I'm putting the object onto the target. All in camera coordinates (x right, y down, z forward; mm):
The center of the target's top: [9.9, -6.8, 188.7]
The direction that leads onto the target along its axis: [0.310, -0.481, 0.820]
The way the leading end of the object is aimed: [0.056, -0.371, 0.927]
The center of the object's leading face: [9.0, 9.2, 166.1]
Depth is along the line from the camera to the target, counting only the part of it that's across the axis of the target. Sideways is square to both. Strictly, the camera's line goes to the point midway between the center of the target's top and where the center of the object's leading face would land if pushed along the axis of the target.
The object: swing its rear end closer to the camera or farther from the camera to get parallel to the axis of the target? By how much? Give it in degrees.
14° farther

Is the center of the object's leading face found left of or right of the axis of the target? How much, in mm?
8.1 mm right

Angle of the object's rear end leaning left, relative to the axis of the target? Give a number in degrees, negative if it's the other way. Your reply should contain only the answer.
-10
